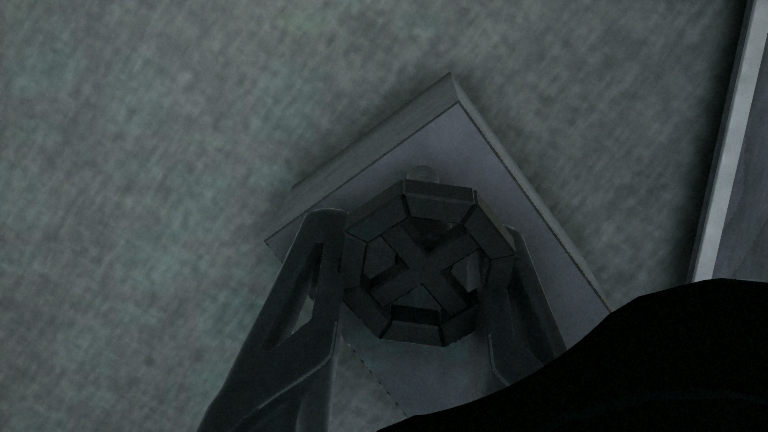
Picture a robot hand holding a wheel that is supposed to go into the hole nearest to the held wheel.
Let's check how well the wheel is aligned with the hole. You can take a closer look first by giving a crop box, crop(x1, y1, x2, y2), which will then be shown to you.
crop(260, 0, 620, 360)
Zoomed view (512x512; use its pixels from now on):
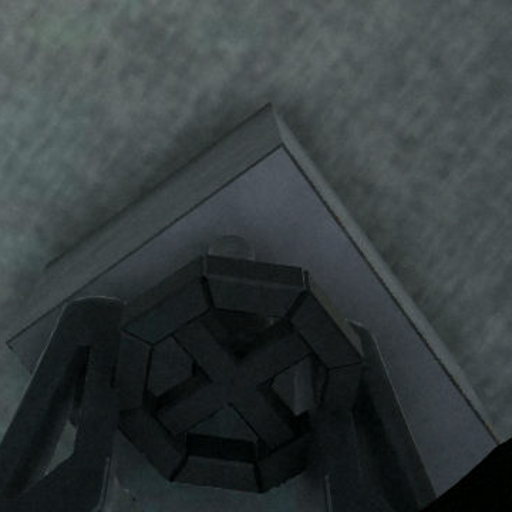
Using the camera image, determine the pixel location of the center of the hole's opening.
(211, 328)
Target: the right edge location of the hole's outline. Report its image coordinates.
(273, 328)
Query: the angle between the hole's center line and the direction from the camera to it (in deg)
17.4
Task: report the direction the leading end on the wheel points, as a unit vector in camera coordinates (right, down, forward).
[0.03, -0.47, 0.88]
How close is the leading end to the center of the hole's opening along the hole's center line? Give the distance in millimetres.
2.7 mm
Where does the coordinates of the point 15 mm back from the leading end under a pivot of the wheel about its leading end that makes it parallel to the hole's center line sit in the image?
(232, 284)
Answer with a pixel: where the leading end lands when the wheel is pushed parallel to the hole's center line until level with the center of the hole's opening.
(230, 238)
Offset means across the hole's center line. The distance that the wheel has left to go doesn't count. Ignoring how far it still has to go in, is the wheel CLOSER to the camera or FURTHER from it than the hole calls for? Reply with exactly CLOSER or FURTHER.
CLOSER
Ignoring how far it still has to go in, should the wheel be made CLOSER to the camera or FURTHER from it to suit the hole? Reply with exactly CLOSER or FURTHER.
FURTHER
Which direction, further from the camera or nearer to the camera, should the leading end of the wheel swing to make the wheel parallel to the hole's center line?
Further
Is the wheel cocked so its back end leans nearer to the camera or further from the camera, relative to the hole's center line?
Further
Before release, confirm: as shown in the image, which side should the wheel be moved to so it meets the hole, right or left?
Left
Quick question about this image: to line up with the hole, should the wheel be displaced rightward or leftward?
It should be displaced leftward.
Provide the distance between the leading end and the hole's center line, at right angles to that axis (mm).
9.8
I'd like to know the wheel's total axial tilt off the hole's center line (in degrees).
11.5
